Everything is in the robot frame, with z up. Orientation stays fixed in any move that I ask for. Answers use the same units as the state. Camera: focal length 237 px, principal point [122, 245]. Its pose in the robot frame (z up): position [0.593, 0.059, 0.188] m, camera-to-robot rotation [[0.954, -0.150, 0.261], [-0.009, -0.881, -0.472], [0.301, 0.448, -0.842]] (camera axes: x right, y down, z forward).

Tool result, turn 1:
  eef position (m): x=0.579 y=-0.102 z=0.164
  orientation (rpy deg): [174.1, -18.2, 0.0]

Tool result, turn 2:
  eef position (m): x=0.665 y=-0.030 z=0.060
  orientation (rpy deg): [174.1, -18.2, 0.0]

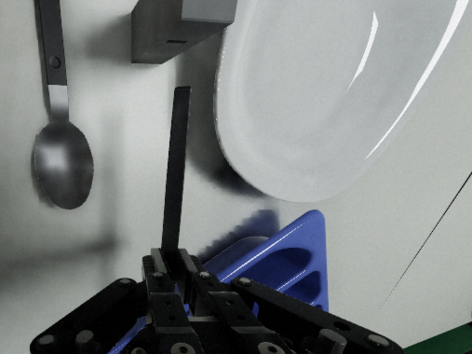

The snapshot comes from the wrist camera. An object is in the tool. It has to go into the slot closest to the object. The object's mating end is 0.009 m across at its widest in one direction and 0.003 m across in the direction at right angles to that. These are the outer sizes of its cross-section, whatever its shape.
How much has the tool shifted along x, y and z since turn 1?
x=0.086 y=0.072 z=-0.104
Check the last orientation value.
[174.1, -18.2, 0.0]
